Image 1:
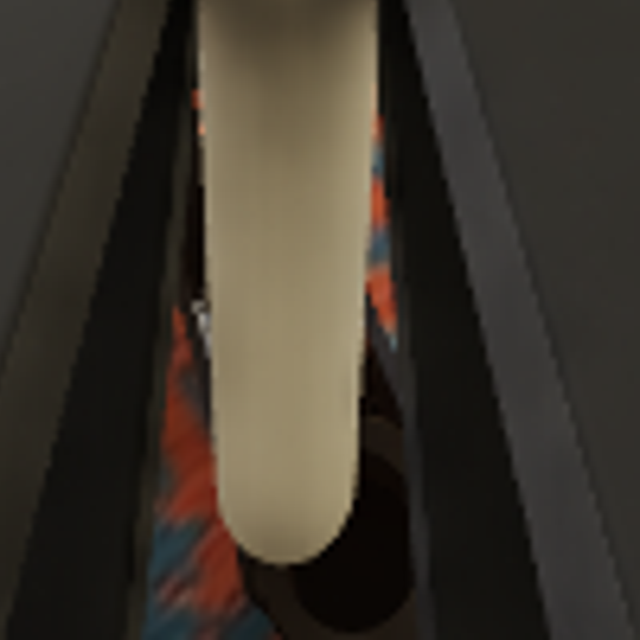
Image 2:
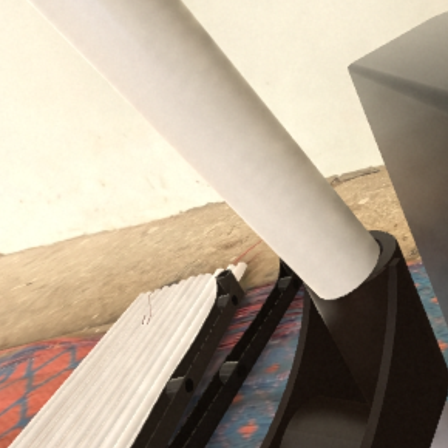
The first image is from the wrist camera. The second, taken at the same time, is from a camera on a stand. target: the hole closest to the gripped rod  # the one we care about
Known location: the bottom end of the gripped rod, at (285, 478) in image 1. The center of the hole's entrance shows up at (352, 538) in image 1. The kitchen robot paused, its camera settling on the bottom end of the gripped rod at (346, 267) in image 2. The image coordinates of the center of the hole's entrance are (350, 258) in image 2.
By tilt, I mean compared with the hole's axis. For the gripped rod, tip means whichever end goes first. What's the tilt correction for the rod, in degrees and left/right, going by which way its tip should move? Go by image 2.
13.4° left
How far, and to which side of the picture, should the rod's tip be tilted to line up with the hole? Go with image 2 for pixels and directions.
13.4° to the left
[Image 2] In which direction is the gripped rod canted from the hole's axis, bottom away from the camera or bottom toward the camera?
away
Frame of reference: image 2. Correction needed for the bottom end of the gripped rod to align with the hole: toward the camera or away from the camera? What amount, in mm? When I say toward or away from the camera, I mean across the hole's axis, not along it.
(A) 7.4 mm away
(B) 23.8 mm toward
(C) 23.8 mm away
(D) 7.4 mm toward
A
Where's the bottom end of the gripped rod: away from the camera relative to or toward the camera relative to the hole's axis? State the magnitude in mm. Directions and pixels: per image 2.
toward, 7.4 mm
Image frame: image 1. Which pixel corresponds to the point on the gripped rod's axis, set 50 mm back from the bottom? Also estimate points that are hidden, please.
(287, 185)
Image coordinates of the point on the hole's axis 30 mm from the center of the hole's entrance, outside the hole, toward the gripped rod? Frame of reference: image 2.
(280, 112)
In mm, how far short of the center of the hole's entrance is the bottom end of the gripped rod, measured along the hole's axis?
2.9 mm
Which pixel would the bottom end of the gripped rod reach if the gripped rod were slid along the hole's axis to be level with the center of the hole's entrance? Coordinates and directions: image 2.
(353, 280)
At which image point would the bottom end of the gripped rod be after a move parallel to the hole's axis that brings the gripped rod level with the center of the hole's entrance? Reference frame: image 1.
(287, 484)
